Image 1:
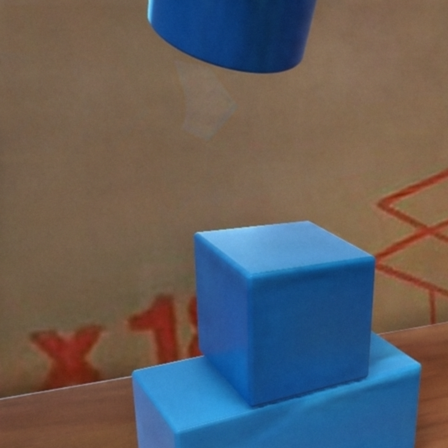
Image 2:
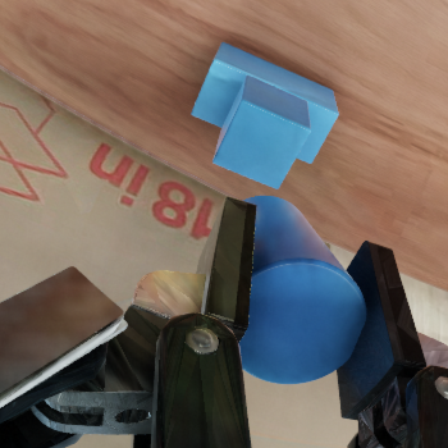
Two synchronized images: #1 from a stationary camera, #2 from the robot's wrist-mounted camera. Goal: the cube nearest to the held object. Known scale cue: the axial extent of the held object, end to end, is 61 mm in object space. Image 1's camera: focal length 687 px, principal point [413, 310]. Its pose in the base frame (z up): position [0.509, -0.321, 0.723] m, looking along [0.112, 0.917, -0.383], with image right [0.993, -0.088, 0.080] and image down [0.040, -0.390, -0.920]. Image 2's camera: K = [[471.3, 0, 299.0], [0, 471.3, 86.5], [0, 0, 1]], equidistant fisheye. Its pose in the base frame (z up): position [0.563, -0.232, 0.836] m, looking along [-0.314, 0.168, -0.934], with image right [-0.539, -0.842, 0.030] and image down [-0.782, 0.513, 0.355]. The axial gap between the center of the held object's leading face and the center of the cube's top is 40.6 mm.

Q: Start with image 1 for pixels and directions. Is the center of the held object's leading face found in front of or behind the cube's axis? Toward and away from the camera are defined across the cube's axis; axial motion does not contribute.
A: Behind
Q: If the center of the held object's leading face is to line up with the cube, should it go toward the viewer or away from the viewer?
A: Toward
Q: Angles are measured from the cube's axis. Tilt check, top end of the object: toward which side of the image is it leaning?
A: Right
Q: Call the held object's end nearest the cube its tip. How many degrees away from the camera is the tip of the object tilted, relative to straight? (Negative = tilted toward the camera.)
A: 21°
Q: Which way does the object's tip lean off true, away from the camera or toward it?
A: Away
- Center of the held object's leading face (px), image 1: [228, 36]
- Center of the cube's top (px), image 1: [283, 244]
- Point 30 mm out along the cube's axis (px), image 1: [284, 98]
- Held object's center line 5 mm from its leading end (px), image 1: [232, 11]
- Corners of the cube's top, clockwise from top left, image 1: [191, 231], [309, 219], [378, 256], [248, 275]
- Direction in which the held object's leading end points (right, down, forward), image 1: [-0.33, 0.71, 0.62]
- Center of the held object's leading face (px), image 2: [263, 239]
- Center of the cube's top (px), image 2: [260, 147]
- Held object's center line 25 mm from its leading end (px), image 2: [273, 266]
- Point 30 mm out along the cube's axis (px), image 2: [256, 190]
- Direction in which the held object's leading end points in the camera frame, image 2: [-0.18, 0.02, 0.98]
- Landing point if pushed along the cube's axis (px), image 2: [267, 174]
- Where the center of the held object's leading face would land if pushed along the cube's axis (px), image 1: [232, 235]
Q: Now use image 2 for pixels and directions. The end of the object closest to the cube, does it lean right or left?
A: It leans left.
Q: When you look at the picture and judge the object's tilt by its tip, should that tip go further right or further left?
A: The tip should go further right.
